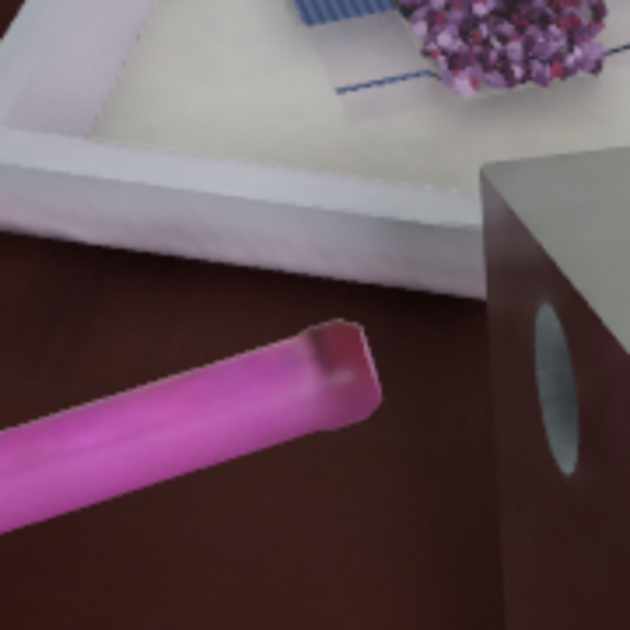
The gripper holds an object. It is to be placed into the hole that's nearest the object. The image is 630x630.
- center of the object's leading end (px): (371, 362)
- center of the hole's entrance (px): (555, 388)
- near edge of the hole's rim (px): (574, 386)
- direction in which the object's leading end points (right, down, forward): [0.95, -0.29, 0.11]
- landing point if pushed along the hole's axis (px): (543, 337)
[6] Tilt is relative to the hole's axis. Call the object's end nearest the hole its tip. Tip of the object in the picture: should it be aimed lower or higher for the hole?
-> lower
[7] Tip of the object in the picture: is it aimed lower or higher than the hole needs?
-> higher
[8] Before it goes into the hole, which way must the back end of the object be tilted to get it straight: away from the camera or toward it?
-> The back end must be tilted 11° toward the camera.
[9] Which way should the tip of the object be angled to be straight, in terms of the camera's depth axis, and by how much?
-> Away from the camera, 11°
